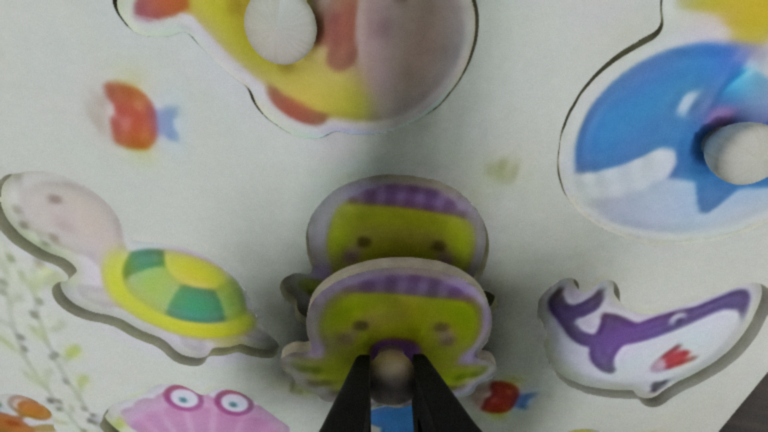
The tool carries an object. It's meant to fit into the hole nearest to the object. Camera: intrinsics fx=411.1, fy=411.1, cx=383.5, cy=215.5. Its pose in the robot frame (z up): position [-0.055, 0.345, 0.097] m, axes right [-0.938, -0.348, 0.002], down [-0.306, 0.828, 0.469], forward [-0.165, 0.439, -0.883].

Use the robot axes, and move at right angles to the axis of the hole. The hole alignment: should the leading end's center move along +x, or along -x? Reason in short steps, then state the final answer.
Move right ≈ 0.5 mm, along [-0.92, -0.38, 0.00]
Move farther from the camera ≈ -14.0 mm, along [-0.38, 0.92, 0.00]
x: 0.5 × -0.92 + -14.0 × -0.38 = 4.9 mm
Answer: +x
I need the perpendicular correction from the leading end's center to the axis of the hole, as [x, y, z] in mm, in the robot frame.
[4.9, -13.1, 0.0]
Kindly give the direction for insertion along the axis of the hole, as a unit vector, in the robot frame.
[0.00, 0.00, -1.00]
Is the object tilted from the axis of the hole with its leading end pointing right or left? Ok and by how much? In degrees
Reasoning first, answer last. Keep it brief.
Leading end at (393, 342)
10 mm back along its center line: (395, 375)
If it were straight, that would be at (394, 372)
The difference has a component of 0.9 px right
At about 3.99 px/mm, that's 0.9 / 3.99 = 0.2 mm
Its tail end leans asin(0.2 / 10) = 1° that way, so its leading end points left
Answer: Left, 1°
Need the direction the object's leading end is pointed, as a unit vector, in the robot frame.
[0.07, -0.10, -0.99]
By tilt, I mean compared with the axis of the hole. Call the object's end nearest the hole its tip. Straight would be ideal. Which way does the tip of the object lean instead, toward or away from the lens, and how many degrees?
Toward the lens, 7°
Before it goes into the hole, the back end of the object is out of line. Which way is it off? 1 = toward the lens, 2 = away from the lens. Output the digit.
2
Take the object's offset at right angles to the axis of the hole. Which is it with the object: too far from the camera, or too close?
Too far from the camera, 14.0 mm.
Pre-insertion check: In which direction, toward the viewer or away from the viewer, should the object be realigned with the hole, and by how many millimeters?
Toward the viewer, 14.0 mm
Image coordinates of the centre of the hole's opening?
(392, 279)
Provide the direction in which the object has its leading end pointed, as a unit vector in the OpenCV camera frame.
[-0.03, -0.57, 0.82]
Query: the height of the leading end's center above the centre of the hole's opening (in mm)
9.4 mm
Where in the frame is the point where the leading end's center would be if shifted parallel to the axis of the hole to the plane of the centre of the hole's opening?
(392, 318)
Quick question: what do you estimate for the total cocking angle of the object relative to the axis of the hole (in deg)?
7°
